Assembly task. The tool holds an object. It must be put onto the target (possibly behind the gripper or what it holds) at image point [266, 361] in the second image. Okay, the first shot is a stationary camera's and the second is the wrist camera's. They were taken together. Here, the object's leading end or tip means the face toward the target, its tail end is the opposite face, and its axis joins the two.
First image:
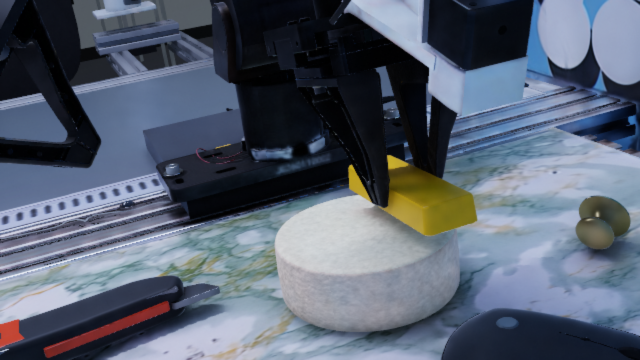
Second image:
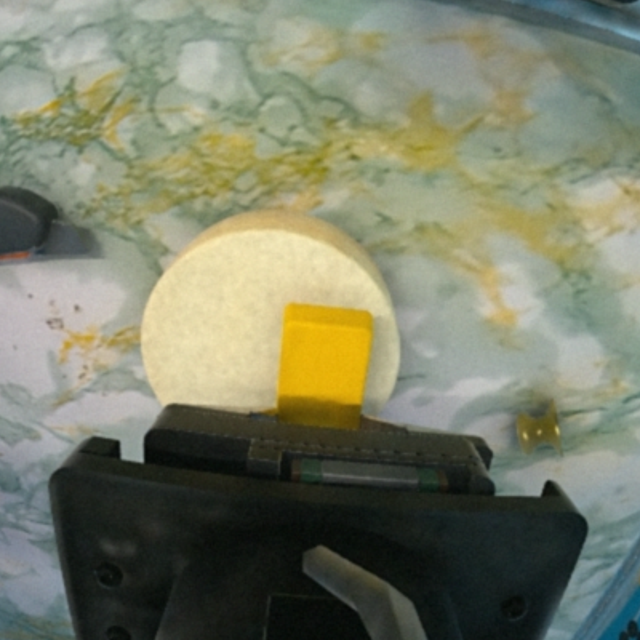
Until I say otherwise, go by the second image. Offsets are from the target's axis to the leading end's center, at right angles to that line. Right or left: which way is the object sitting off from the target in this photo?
right

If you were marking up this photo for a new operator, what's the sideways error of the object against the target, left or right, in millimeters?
Right, 20.8 mm

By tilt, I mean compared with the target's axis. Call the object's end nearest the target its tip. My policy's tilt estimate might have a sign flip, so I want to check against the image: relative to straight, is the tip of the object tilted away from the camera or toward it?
The tip is tilted away from the camera.

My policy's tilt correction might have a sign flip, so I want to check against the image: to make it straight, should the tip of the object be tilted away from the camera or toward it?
The tip should be tilted toward the camera.

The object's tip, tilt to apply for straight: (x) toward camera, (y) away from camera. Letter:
x

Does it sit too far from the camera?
Yes.

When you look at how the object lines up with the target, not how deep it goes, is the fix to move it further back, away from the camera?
No
